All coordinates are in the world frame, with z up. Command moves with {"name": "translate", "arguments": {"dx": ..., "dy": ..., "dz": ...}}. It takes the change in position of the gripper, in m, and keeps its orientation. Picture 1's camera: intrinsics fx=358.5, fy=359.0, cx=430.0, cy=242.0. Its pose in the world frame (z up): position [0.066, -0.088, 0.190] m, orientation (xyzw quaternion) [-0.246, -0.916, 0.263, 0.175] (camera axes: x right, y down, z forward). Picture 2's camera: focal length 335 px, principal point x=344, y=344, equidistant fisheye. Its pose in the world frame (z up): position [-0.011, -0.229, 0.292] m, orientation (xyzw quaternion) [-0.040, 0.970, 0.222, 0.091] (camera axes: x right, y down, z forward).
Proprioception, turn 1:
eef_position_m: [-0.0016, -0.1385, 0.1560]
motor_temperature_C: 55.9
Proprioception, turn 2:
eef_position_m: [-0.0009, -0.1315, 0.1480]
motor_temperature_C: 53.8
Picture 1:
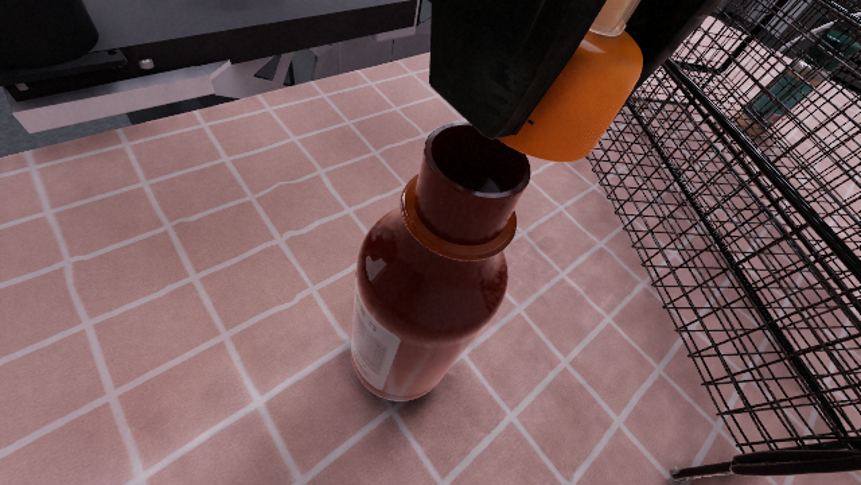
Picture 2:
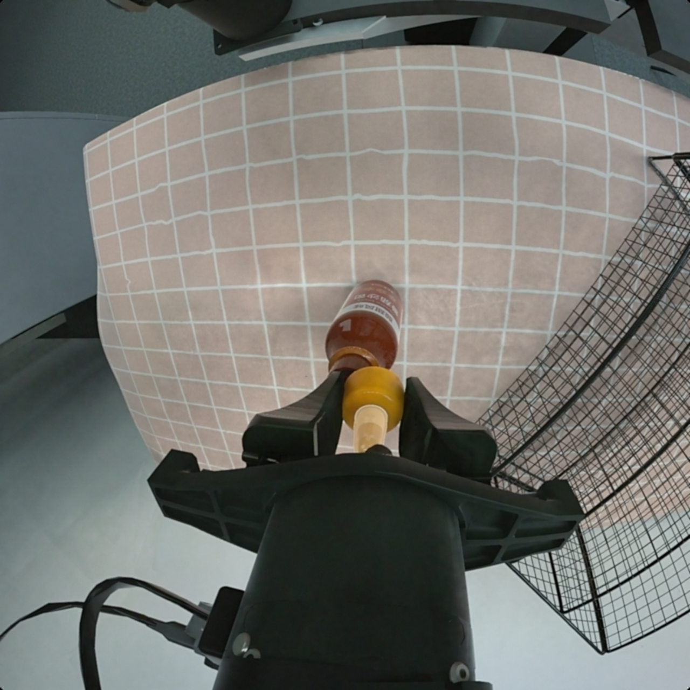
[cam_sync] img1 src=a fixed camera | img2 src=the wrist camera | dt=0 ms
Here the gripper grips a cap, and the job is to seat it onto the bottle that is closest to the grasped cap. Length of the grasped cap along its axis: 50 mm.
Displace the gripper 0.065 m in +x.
{"name": "translate", "arguments": {"dx": 0.0650, "dy": 0.0000, "dz": 0.0000}}

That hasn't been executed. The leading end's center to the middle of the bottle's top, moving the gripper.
{"name": "translate", "arguments": {"dx": 0.0151, "dy": 0.0022, "dz": -0.0054}}
